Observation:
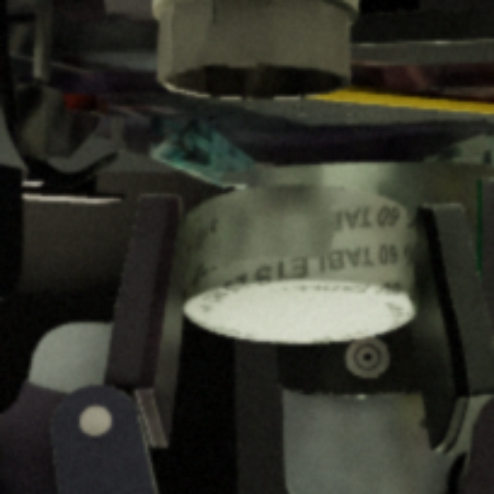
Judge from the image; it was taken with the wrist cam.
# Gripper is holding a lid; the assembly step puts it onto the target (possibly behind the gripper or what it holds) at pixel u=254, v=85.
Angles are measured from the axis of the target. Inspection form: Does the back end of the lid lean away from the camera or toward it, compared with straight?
The back end leans 21.7° toward the camera.

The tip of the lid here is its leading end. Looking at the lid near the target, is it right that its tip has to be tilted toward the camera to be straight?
Yes

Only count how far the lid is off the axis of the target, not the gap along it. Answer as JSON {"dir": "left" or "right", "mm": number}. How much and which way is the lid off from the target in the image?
{"dir": "right", "mm": 7.8}
